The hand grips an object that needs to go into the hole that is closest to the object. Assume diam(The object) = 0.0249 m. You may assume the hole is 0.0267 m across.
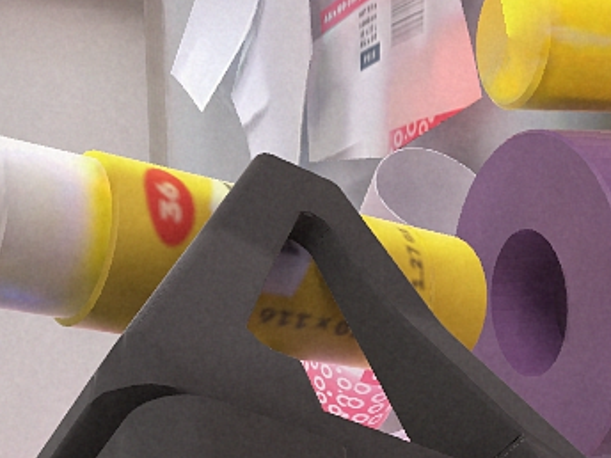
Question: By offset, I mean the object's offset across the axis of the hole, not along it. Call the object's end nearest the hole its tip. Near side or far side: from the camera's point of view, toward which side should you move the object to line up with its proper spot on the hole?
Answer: Far side
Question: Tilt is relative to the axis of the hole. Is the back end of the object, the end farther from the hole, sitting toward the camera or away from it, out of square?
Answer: Toward the camera
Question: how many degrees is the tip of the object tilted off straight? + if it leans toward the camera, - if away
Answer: -16°
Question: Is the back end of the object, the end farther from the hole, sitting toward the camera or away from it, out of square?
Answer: Toward the camera
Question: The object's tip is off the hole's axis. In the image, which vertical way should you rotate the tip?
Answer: Up
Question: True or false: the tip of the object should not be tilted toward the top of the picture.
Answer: False
